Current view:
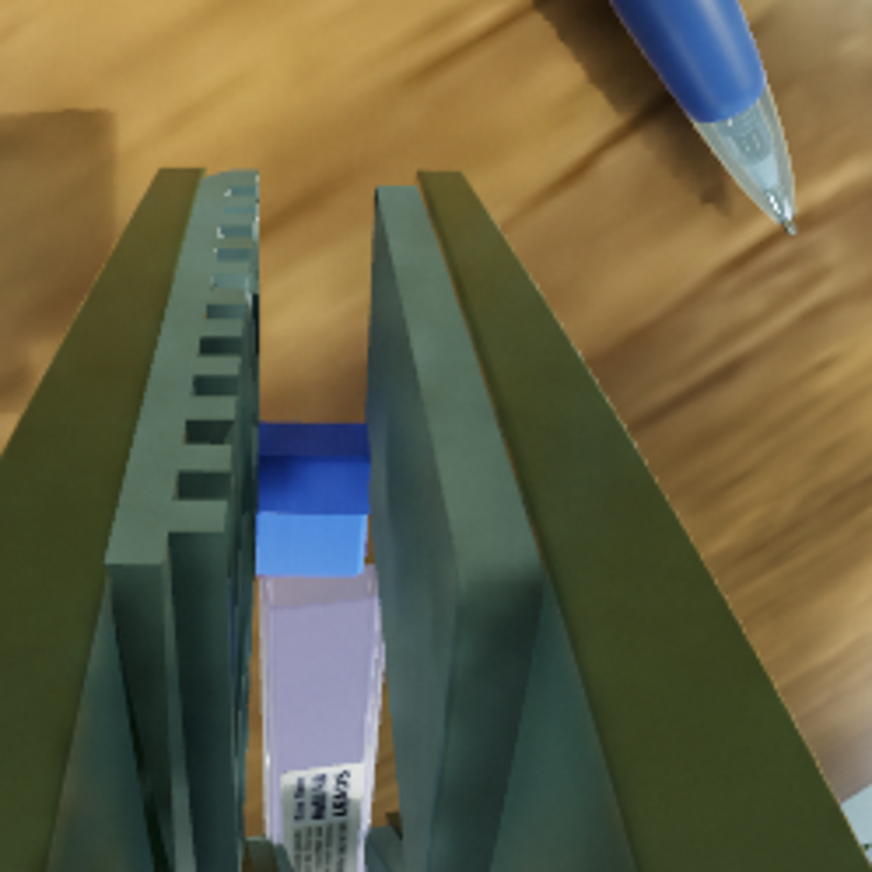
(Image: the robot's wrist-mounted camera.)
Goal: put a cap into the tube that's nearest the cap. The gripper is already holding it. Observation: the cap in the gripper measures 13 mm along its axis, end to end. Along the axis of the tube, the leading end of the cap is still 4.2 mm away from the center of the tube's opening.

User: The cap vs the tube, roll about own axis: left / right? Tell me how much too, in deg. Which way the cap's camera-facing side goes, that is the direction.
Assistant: 10 deg left
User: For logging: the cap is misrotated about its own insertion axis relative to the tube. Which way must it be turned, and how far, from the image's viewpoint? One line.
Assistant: counterclockwise 10 degrees
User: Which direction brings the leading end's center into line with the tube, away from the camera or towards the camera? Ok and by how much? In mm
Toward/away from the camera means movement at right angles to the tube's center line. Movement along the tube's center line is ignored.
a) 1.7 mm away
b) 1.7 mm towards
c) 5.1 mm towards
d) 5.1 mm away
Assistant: a
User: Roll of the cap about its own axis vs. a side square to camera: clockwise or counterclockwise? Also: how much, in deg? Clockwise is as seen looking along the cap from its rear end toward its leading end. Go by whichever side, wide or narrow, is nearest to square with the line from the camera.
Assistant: 1 deg counterclockwise
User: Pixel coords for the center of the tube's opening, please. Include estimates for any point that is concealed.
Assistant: (323, 587)
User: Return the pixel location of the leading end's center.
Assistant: (305, 563)
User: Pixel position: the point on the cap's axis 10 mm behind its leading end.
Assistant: (307, 467)
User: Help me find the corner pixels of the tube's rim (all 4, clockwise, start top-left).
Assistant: (265, 579), (373, 566), (383, 595), (272, 608)
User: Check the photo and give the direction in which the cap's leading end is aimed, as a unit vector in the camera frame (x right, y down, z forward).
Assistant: [-0.02, 0.83, 0.56]
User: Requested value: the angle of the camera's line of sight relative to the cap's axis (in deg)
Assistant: 47
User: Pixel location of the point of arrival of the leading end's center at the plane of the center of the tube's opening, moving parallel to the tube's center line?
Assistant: (305, 600)
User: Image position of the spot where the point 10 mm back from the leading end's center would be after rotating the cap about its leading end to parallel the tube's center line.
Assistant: (306, 463)
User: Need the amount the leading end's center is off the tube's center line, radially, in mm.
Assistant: 2.3
